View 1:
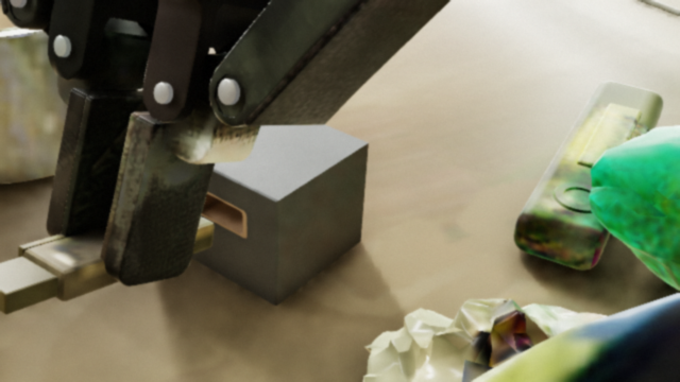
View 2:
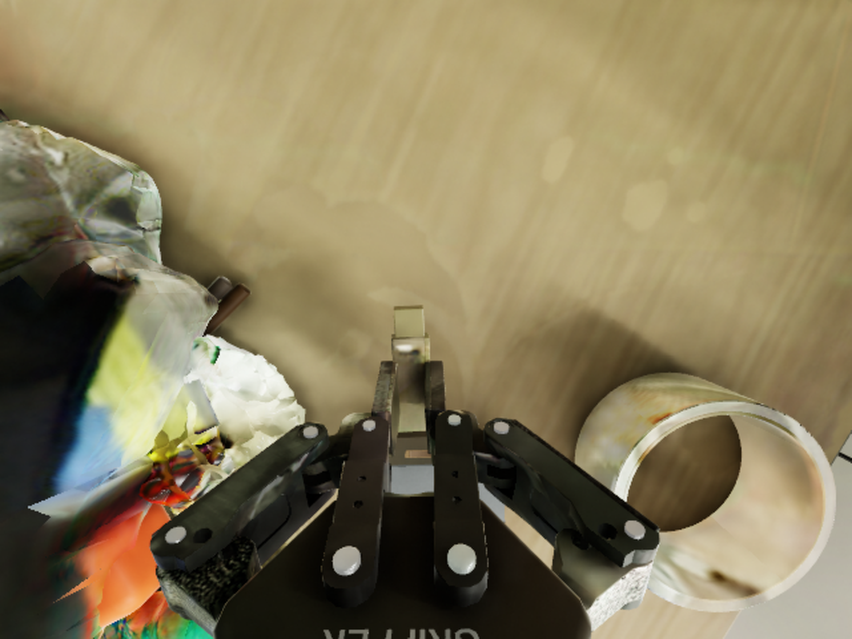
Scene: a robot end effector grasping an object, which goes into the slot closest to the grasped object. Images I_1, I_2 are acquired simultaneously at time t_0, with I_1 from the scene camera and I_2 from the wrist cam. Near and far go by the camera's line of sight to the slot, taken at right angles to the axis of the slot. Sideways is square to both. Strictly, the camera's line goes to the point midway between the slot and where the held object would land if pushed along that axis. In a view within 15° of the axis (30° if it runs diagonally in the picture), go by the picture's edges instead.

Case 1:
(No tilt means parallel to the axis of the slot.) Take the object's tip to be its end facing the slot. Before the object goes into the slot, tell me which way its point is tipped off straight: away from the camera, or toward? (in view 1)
Away
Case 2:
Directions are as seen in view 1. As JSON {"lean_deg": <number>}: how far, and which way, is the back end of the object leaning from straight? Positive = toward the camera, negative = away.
{"lean_deg": 9}
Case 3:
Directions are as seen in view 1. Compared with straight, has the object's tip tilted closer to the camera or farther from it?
Farther from the camera.
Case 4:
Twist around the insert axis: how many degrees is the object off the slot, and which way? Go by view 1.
3°, counterclockwise
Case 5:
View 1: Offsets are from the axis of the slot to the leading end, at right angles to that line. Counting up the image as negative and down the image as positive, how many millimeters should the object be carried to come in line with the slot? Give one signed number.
+1.1 mm
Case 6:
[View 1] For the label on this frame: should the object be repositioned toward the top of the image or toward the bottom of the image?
Bottom
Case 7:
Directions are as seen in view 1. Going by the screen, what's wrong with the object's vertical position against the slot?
It's high
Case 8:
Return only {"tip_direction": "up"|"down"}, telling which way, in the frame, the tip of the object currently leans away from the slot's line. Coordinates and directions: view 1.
{"tip_direction": "down"}
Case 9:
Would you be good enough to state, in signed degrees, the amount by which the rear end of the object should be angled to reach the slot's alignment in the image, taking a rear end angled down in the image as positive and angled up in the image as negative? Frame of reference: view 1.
+10°
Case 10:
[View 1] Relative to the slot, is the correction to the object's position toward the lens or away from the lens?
Away from the lens
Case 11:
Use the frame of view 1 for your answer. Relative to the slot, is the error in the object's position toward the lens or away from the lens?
Toward the lens
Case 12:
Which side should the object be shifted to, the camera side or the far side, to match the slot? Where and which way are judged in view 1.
The far side, 7.2 mm.
